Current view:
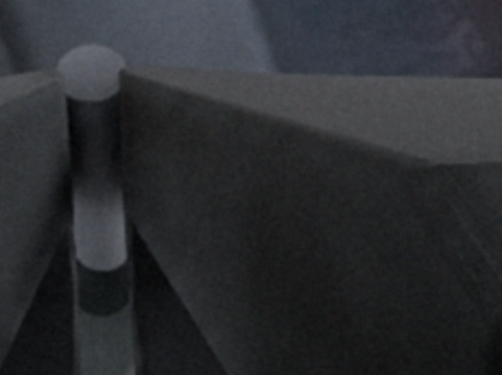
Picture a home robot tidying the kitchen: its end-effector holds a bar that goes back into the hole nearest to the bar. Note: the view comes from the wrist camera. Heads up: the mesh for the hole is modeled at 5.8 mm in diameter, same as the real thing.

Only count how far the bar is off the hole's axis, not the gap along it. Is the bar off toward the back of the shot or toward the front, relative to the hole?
Toward the back
